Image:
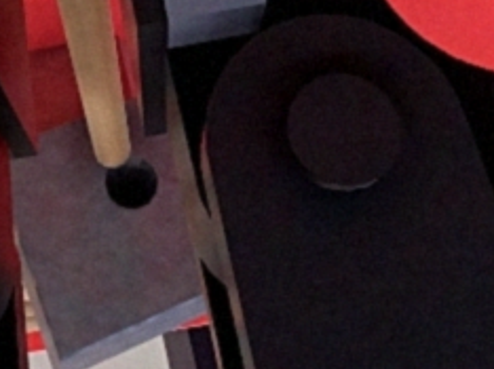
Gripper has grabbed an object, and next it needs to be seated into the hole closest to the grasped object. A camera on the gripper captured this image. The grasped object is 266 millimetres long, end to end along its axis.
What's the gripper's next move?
Swing the object's tail end 8° right, pivoting on its leading end. Move the object 4.9 mm right and 4.2 mm to the near side. Then guide it straight in.
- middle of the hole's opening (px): (131, 182)
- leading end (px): (112, 150)
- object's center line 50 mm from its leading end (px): (89, 34)
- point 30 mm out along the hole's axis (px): (148, 127)
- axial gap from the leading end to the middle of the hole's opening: 2.1 mm
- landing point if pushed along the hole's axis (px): (111, 154)
